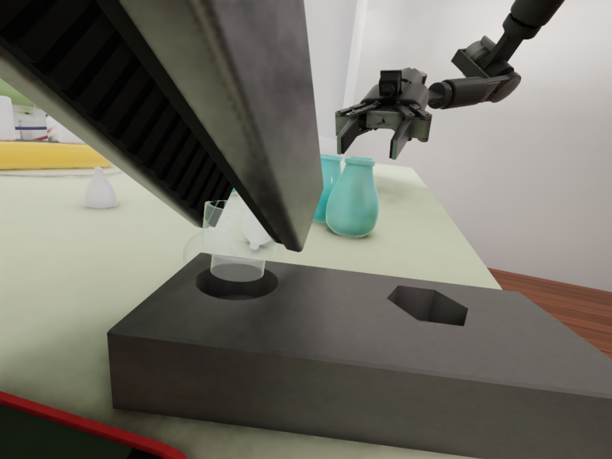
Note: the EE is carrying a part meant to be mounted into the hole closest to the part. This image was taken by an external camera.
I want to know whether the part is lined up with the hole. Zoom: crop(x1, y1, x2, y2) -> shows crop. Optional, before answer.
crop(170, 200, 320, 350)
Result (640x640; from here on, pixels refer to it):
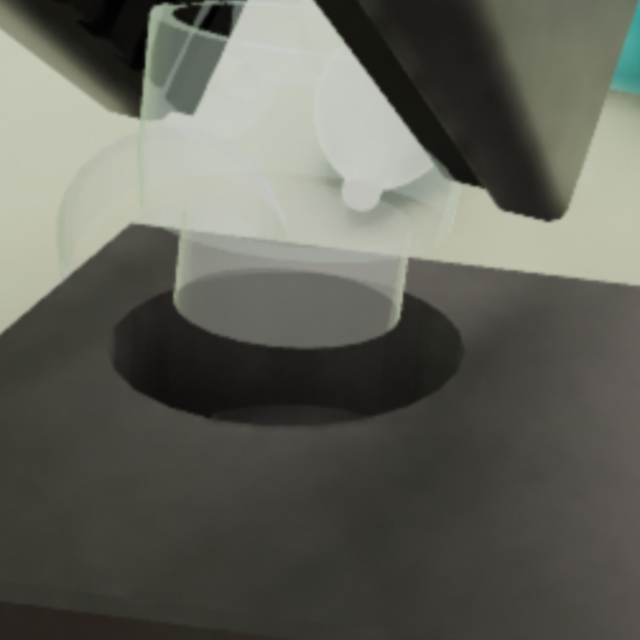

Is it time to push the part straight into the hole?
No. Swing the part's back end 3° left and 4° toward the camera, pivoting on its leading end. Then slide it straight in.

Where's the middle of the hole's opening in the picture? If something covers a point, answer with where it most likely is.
(291, 339)

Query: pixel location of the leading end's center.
(289, 304)

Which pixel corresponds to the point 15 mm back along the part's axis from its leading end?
(315, 77)

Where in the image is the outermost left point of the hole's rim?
(109, 336)

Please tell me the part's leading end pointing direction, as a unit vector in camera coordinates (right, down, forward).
[-0.15, 0.97, 0.19]

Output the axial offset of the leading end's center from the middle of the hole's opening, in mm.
2 mm

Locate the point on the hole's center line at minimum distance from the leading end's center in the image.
(293, 304)

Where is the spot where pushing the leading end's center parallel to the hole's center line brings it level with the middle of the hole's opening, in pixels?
(287, 339)

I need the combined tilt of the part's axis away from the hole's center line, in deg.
5°
